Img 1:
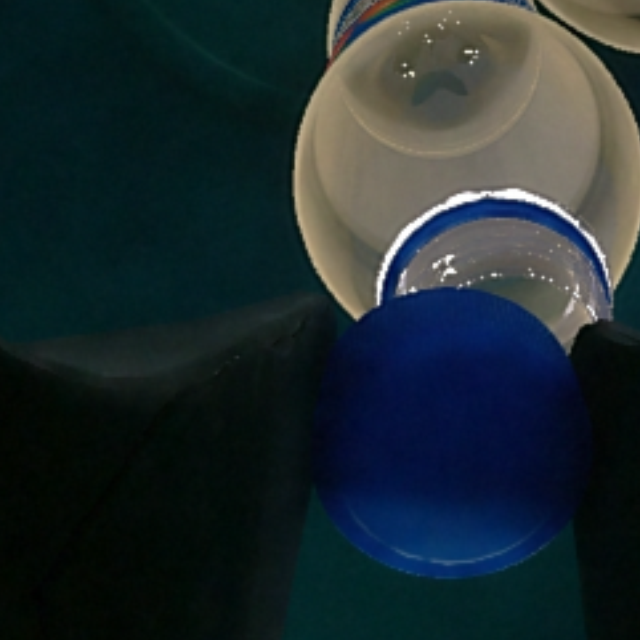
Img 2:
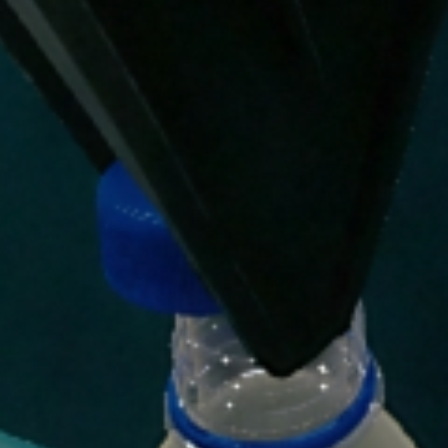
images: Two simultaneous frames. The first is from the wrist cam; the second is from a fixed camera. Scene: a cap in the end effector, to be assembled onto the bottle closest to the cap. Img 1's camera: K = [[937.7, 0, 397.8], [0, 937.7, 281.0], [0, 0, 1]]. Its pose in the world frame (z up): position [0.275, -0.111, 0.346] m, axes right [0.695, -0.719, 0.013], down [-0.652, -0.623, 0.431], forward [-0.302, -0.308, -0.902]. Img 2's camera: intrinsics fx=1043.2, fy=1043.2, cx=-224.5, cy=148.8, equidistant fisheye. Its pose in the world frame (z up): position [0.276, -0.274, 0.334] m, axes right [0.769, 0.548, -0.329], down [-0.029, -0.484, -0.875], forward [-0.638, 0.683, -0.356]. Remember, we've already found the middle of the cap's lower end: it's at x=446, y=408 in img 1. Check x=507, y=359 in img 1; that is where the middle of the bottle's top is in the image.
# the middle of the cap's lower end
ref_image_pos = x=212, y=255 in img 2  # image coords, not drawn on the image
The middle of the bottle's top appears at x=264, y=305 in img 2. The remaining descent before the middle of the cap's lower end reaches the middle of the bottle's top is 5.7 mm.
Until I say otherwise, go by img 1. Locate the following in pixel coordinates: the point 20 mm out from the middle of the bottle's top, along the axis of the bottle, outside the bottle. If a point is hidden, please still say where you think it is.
x=531, y=459

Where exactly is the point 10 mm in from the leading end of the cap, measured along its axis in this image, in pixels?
x=450, y=453

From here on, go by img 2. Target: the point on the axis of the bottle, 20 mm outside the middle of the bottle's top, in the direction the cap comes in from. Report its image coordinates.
x=247, y=175

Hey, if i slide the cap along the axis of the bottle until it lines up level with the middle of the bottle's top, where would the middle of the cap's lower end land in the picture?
x=217, y=289

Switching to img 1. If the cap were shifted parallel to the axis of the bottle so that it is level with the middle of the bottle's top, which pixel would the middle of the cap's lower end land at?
x=443, y=382

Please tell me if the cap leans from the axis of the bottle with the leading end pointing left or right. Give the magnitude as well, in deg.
0°

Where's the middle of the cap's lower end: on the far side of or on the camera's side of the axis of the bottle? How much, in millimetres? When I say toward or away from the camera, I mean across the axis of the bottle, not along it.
2 mm to the far side

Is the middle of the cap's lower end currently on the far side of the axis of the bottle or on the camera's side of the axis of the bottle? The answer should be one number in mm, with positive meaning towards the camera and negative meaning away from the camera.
-2

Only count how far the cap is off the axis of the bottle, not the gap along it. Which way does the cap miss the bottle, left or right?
left

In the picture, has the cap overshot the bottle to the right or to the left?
It has overshot to the left.

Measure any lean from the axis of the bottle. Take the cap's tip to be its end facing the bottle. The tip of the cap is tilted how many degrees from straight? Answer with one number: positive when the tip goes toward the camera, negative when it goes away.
-5°

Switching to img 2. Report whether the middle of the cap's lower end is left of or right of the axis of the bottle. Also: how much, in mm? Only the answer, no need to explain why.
6 mm left

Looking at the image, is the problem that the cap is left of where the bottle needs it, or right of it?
It's left of it.
